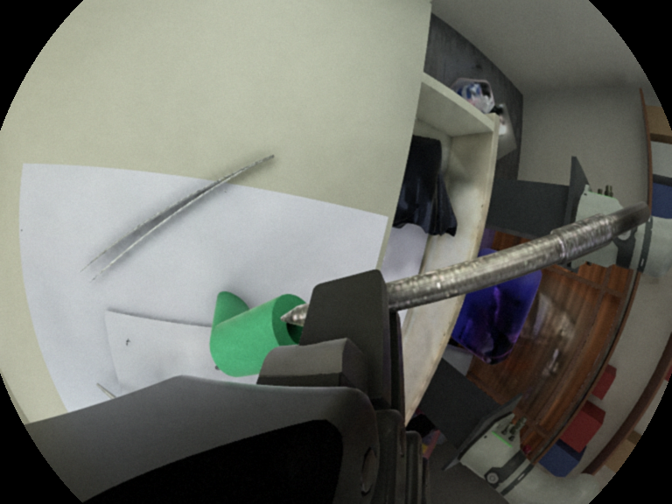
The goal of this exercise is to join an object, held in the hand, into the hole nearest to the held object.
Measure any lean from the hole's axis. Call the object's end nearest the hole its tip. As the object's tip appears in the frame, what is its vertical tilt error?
Tip tilted up

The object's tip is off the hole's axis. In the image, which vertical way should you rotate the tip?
Down

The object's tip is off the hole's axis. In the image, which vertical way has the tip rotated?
Up

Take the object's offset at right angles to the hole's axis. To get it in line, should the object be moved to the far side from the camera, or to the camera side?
To the far side from the camera, 11 mm.

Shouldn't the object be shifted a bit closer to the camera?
No

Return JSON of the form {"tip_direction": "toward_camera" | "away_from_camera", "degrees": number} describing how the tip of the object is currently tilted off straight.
{"tip_direction": "toward_camera", "degrees": 7}

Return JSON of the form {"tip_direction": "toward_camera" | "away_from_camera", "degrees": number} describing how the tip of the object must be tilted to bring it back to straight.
{"tip_direction": "away_from_camera", "degrees": 7}

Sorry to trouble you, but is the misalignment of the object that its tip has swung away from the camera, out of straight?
No

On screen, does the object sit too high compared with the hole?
Yes

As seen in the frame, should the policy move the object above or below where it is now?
Below

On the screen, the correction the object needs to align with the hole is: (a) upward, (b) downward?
(b) downward
